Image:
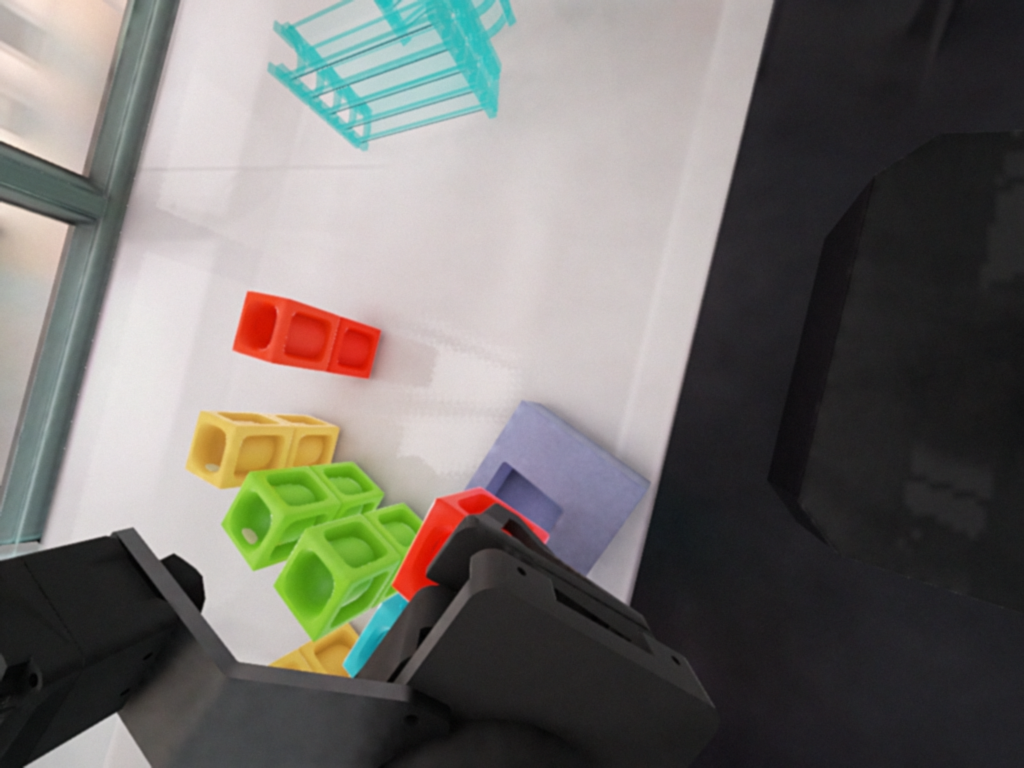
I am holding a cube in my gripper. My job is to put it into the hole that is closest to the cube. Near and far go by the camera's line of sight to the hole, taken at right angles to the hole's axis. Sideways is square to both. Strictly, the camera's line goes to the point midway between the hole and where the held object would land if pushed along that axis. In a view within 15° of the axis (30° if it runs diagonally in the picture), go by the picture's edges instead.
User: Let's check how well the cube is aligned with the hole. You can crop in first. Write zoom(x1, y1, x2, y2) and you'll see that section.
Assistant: zoom(400, 420, 670, 690)
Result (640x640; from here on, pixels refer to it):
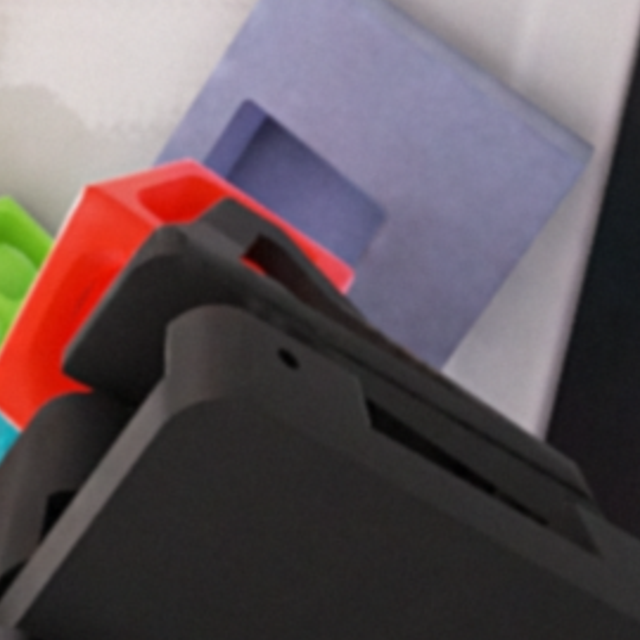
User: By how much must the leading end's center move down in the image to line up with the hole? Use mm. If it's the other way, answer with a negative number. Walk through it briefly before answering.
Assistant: Leading end at x=223, y=299, hole at x=266, y=224
Gap along the axis ≈ 34.9 mm
Pushed straight in, it lands at x=283, y=260
Its miss has a component of 40.0 px down in the image
Scale that way ≈ 4.18 px/mm
Offset = 40.0 / 4.18 = 9.6 mm
Final answer: -9.6
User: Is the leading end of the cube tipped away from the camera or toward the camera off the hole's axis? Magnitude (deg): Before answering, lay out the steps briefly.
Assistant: If it were straight, the cube would be seen about 30° from end-on
It's seen about 27° from end-on
Its back end leans 30 - 27 = 3° toward the camera, so its leading end points away from the camera
Final answer: Away, 3°
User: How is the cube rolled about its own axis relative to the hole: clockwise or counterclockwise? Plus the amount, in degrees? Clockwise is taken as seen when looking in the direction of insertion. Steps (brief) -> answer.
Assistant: Across its leading end, its midline runs from x=144, y=240 to x=308, y=363
Matched to the hole, that would run from x=150, y=231 to x=302, y=373
So it's rolled about 6° counterclockwise
Final answer: Counterclockwise, 6°
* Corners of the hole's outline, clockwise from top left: x=246, y=95, x=389, y=212, x=286, y=361, x=154, y=236
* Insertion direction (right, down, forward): [0.39, 0.11, 0.92]
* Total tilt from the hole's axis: 3°
